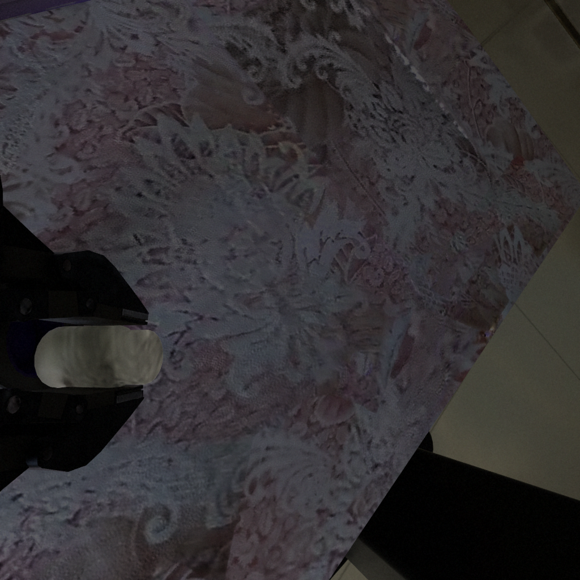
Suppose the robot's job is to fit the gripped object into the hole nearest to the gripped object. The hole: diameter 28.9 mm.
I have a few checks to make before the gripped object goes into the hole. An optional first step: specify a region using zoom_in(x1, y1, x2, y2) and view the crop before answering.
zoom_in(0, 260, 260, 520)
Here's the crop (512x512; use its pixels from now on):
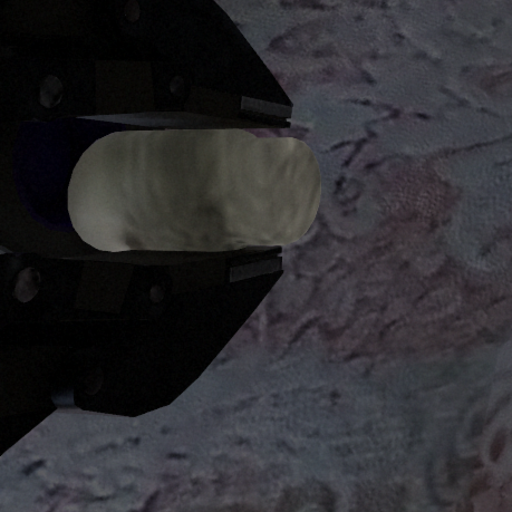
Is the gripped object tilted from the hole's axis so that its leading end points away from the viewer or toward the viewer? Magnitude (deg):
away, 7°
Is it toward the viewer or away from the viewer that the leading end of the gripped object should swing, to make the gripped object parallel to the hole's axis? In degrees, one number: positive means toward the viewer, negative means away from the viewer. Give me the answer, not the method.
+7
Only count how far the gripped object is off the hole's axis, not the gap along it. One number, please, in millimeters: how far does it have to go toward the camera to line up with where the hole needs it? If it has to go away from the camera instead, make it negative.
+6.8 mm
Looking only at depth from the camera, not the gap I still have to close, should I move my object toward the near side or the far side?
Toward the near side.
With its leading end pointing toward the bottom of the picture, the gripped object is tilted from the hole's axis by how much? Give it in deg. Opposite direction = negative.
-1
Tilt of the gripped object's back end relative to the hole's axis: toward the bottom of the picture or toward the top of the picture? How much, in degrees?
down, 1°
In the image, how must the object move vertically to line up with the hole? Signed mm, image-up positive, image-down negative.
+7.7 mm
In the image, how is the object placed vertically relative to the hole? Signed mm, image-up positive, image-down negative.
-7.7 mm
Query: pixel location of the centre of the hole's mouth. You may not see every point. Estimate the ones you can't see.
(76, 155)
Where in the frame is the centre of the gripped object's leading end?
(115, 190)
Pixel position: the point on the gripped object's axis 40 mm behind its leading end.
(278, 190)
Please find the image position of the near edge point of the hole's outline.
(17, 155)
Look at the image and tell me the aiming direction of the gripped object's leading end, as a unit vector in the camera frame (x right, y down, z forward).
[-0.98, 0.04, 0.21]
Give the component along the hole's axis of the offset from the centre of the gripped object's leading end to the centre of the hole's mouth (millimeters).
3.9 mm
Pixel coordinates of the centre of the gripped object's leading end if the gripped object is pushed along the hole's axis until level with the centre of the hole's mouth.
(98, 190)
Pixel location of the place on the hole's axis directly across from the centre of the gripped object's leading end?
(93, 154)
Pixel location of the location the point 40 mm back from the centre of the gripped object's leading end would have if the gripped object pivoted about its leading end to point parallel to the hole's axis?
(290, 184)
